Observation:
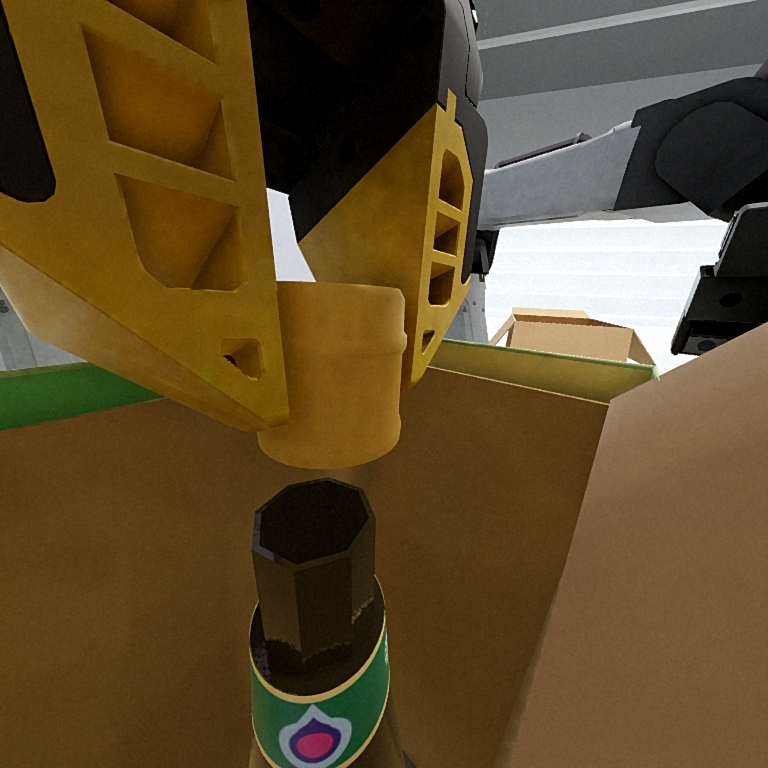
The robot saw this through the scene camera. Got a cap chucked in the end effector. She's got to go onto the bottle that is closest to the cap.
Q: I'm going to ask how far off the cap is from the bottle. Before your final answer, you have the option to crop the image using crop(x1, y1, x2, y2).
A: crop(30, 220, 470, 660)
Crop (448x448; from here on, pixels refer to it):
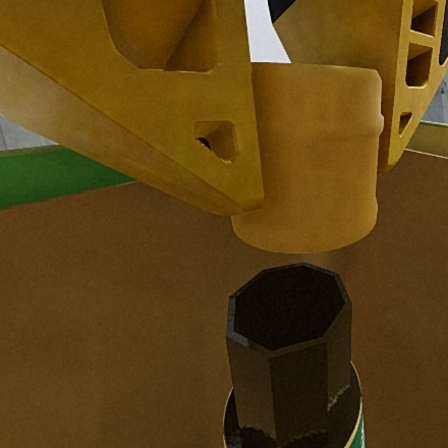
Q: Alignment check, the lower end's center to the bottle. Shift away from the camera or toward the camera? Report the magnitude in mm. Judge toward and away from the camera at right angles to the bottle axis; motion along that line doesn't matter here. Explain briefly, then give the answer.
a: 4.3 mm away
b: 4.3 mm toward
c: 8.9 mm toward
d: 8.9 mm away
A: Lower end at (307, 214), bottle at (290, 299)
Gap along the axis ≈ 16.9 mm
Pushed straight on, it lands at (308, 271)
Its miss has a component of 25.0 px away from the camera
Scale that way ≈ 2.81 px/mm
Offset = 25.0 / 2.81 = 8.9 mm
Final answer: c
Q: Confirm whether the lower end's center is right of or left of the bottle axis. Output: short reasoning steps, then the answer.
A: Lower end at (307, 214), bottle at (290, 299)
Gap along the axis ≈ 16.9 mm
Pushed straight on, it lands at (308, 271)
Its miss has a component of 19.7 px right
Scale that way ≈ 4.17 px/mm
Offset = 19.7 / 4.17 = 4.7 mm
Final answer: Right
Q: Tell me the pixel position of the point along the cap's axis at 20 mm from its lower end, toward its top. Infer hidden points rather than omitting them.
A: (306, 132)
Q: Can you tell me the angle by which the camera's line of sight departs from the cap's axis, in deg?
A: 64°
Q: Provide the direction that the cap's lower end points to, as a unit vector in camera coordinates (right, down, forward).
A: [-0.04, 0.96, 0.29]
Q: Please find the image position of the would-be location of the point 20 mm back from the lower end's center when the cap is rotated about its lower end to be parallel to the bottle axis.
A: (305, 133)
